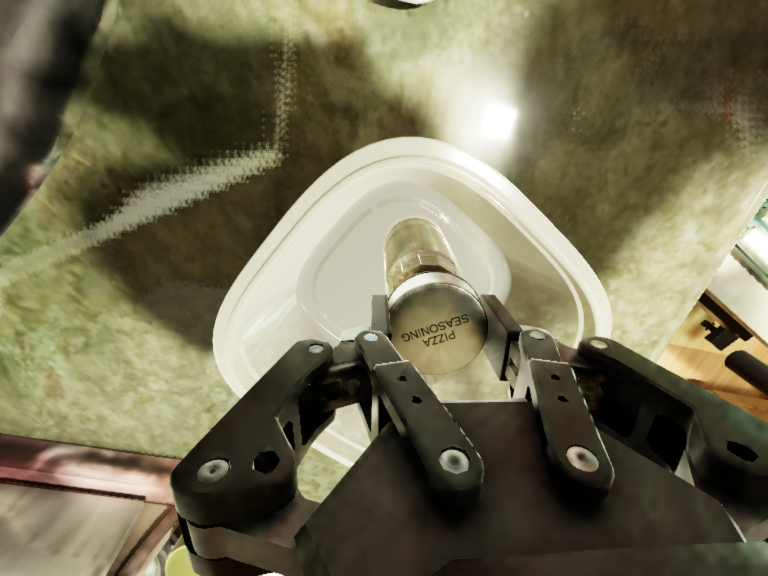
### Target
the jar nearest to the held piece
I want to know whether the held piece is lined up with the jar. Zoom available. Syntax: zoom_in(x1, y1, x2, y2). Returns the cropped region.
zoom_in(350, 230, 500, 380)
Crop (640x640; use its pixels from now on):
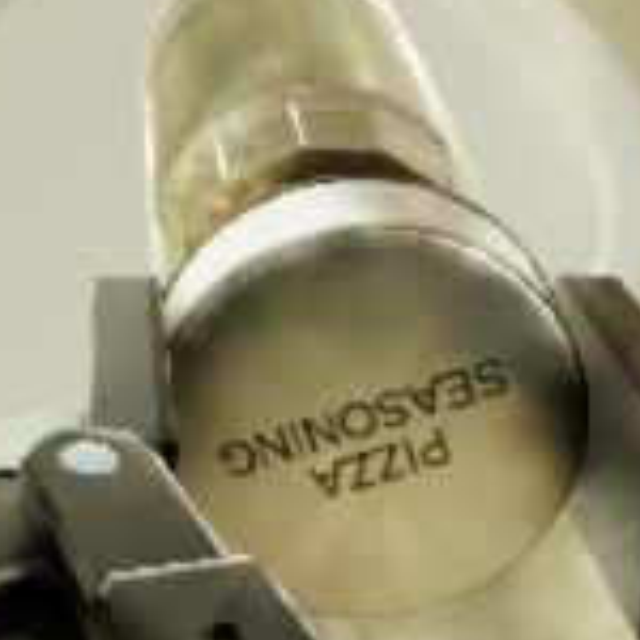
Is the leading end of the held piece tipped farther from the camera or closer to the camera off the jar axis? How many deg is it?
Farther, 6°
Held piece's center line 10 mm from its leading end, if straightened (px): [366, 421]
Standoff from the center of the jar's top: 15 mm
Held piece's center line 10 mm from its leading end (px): [363, 412]
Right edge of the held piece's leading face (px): [560, 320]
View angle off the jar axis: 28°
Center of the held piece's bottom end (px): [353, 371]
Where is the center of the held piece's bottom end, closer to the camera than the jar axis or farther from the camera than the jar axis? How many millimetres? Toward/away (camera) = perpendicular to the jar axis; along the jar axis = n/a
Farther, 2 mm
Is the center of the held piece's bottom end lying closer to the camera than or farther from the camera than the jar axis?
Farther
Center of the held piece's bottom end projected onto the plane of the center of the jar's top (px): [335, 305]
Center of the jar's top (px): [327, 287]
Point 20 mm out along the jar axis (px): [350, 375]
